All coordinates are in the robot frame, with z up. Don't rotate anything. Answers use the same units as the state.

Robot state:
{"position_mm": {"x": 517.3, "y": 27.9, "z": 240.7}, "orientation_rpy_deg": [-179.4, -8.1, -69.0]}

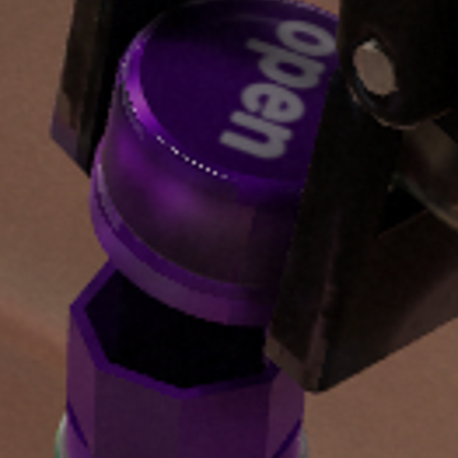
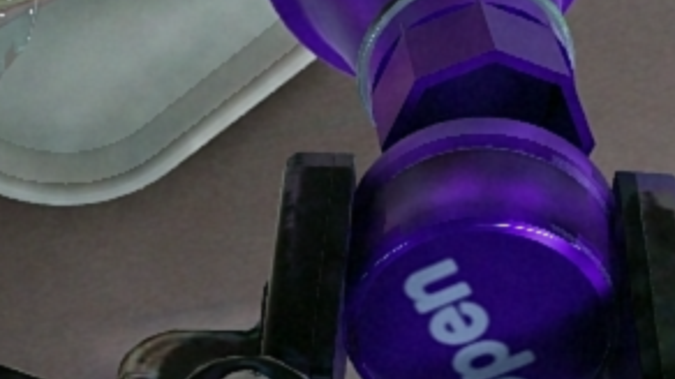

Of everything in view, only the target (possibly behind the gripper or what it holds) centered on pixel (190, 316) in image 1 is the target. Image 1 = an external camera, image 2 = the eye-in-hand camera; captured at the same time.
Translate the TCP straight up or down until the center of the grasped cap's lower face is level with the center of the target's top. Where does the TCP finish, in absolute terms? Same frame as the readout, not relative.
{"x": 517.3, "y": 27.9, "z": 227.5}
